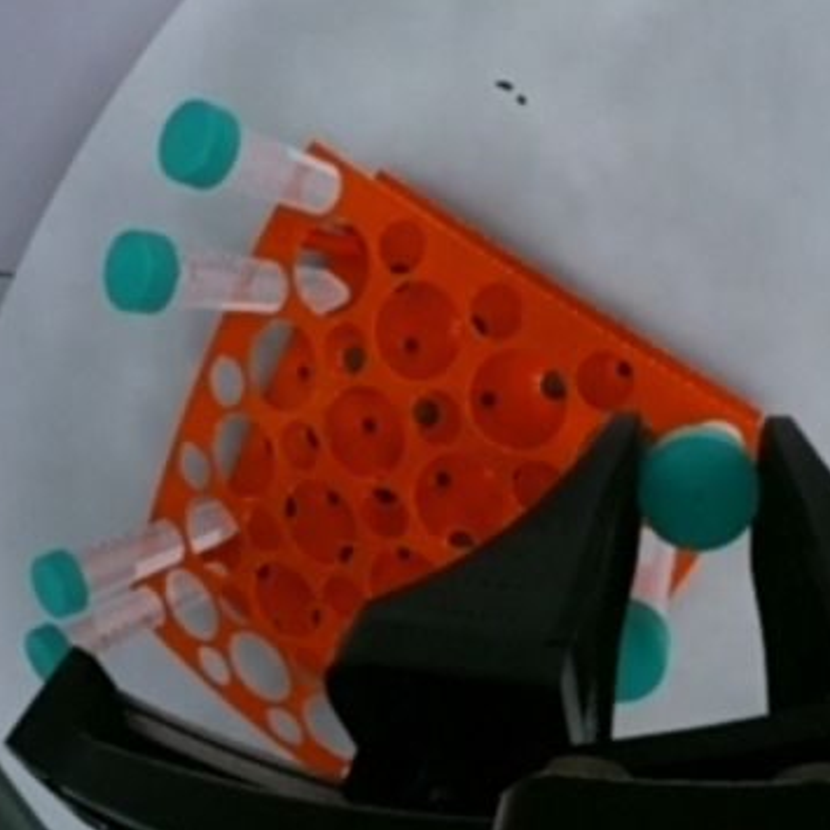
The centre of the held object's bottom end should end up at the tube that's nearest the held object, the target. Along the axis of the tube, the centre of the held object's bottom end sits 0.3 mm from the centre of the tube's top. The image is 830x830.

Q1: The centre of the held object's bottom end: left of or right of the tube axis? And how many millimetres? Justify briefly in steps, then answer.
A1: Leading end at (698, 482), tube at (718, 515)
Gap along the axis ≈ 0.3 mm
Pushed straight on, it lands at (698, 482)
Its miss has a component of 18.8 px left
Scale that way ≈ 5.5 px/mm
Offset = 18.8 / 5.5 = 3.4 mm
Final answer: left, 3.4 mm
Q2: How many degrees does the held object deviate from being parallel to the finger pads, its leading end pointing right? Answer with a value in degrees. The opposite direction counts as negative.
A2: 0
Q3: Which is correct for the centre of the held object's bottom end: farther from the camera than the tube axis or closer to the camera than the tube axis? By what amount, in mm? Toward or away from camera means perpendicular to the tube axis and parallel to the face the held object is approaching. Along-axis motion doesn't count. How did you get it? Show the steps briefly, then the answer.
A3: Leading end at (698, 482), tube at (718, 515)
Gap along the axis ≈ 0.3 mm
Pushed straight on, it lands at (698, 482)
Its miss has a component of 33.6 px closer to the camera
Scale that way ≈ 5.24 px/mm
Offset = 33.6 / 5.24 = 6.4 mm
Final answer: closer, 6.4 mm
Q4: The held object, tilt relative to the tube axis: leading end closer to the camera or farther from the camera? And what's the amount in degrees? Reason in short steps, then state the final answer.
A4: If it were straight, the held object would be seen about 14° from end-on
It's seen about 12° from end-on
Its rear end leans 14 - 12 = 2° closer to the camera, so its leading end points farther from the camera
Final answer: farther, 2°
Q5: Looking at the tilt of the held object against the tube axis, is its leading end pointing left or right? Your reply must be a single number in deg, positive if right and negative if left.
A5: -1
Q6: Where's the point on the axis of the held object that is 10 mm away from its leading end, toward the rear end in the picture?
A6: (699, 495)
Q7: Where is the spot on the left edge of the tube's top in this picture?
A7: (671, 516)
